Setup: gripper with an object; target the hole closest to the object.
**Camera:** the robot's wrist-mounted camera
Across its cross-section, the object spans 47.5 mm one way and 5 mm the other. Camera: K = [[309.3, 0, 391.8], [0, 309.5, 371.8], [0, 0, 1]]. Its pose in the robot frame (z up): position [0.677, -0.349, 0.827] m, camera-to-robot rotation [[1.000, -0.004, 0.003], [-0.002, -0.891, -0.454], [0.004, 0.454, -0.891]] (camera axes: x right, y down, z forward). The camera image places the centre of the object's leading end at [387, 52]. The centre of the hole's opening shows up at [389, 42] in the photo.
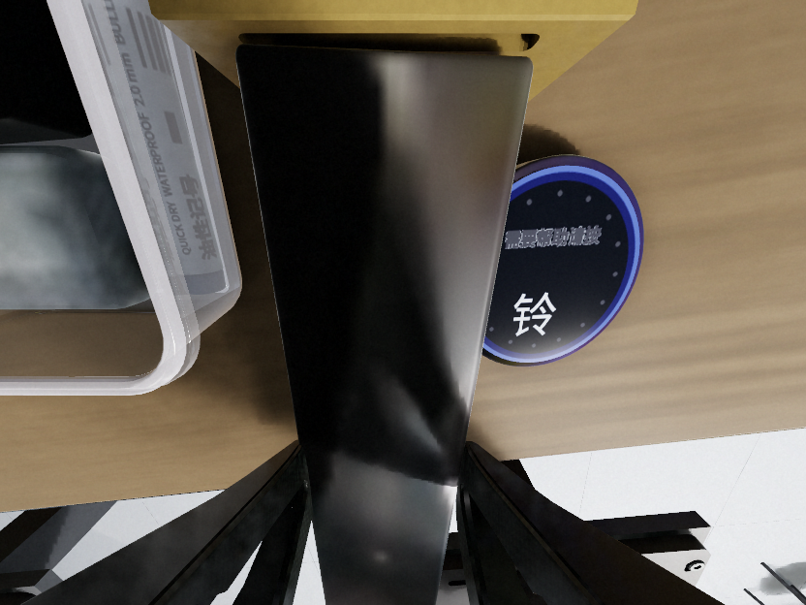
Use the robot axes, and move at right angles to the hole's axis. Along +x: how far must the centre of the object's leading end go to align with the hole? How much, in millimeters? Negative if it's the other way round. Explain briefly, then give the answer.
Move right ≈ 0.4 mm, along [1.00, 0.00, 0.00]
Move to the far side ≈ 3.1 mm, along [0.00, 0.00, -1.00]
x: 0.4 × 1.0 + 3.1 × 0.0 = 0.4 mm
So: +0.4
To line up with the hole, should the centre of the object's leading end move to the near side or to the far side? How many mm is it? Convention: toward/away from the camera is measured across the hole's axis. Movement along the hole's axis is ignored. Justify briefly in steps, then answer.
Leading end at [387, 52], hole at [389, 42]
Gap along the axis ≈ 2.3 mm
Pushed straight in, it lands at [387, 33]
Its miss has a component of 9.9 px to the near side
Scale that way ≈ 3.16 px/mm
Offset = 9.9 / 3.16 = 3.1 mm
So: far side, 3.1 mm
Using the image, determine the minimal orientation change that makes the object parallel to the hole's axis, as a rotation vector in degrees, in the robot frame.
[-2, 0, 1]
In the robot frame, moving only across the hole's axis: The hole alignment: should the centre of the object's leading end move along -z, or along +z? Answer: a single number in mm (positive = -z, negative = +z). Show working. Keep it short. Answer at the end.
Move right ≈ 0.4 mm, along [1.00, 0.00, 0.00]
Move to the far side ≈ 3.1 mm, along [0.00, 0.00, -1.00]
z: 0.4 × 0.0 + 3.1 × -1.0 = -3.1 mm
So: +3.1
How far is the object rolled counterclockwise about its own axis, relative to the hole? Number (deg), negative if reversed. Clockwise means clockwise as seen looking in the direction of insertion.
-2
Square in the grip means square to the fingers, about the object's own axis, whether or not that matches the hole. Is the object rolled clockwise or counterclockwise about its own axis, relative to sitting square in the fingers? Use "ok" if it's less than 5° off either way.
ok
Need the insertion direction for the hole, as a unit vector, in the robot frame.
[0.00, 1.00, 0.00]
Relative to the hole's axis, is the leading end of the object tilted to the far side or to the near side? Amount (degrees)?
near side, 2°
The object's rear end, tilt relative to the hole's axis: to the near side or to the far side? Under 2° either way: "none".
far side
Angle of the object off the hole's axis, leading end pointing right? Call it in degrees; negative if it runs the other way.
+1
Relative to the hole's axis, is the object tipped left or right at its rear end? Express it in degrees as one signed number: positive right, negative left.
-1
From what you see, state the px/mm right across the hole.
6.0
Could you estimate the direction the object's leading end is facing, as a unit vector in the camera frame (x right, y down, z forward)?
[0.02, -0.87, -0.49]
